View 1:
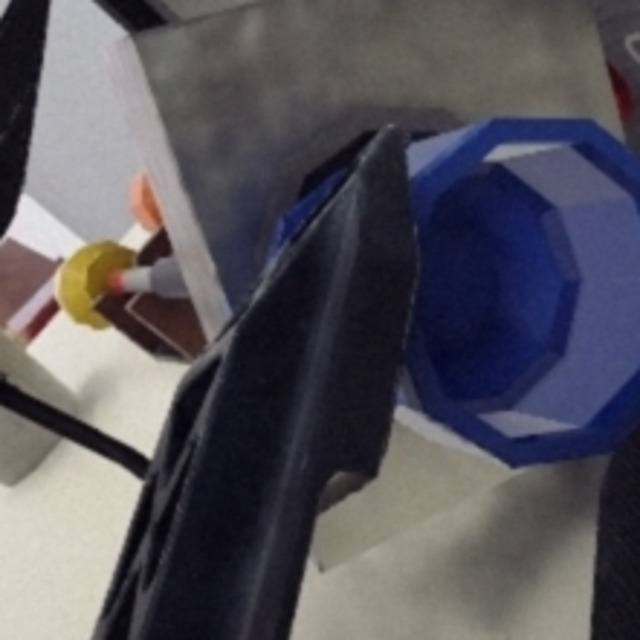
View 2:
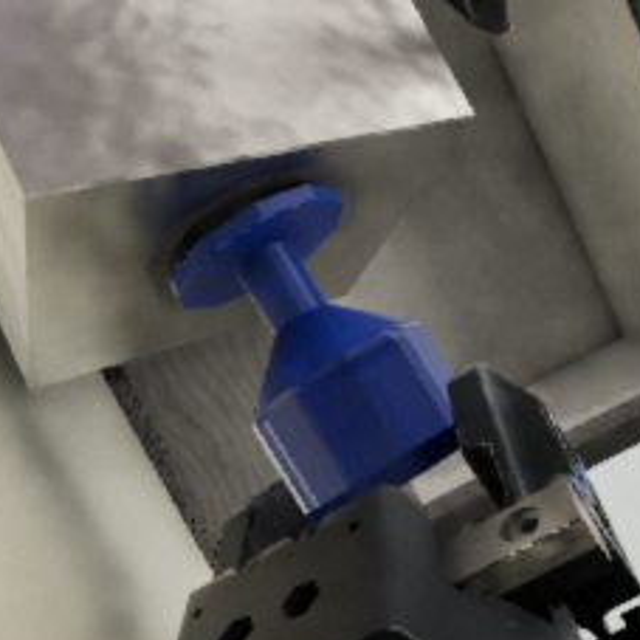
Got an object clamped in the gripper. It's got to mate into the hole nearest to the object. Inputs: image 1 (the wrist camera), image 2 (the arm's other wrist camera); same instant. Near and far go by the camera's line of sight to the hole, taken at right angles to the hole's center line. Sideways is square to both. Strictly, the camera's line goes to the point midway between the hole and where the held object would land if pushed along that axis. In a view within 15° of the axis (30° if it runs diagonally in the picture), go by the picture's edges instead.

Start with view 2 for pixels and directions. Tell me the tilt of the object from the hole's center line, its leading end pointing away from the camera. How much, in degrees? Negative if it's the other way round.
-6

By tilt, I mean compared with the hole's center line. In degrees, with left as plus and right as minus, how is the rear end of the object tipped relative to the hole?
-5°

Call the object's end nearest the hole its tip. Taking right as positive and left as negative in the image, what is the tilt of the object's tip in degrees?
-5°

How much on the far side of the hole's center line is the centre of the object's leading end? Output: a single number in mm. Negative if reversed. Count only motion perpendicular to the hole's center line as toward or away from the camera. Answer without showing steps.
-9
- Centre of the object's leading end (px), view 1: (380, 286)
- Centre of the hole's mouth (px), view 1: (401, 247)
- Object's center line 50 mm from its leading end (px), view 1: (505, 288)
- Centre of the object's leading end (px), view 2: (253, 242)
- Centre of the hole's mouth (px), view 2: (253, 240)
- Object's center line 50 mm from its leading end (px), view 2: (368, 429)
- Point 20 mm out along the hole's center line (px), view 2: (290, 312)
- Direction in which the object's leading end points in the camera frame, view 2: [-0.52, -0.85, 0.00]
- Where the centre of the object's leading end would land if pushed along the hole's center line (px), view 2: (245, 226)
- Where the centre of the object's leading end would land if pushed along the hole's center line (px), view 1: (371, 283)

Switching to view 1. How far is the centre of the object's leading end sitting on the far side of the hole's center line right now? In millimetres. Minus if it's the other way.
-3

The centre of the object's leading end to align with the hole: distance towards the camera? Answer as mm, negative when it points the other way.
-3
